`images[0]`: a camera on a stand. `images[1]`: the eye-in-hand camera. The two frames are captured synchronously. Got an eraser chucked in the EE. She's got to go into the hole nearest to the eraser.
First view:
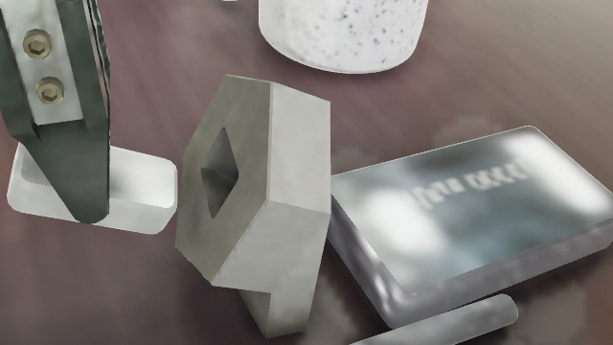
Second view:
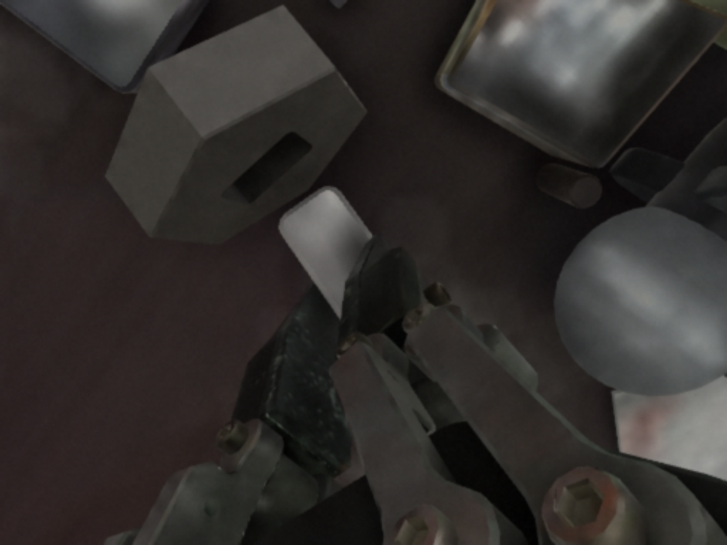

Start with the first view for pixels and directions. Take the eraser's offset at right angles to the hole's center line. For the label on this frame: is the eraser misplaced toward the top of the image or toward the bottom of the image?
Bottom

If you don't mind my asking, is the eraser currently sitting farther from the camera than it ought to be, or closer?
farther

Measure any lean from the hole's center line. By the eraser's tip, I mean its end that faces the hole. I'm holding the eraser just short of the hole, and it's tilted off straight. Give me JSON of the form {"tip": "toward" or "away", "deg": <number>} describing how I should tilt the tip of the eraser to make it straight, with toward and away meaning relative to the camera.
{"tip": "away", "deg": 4}
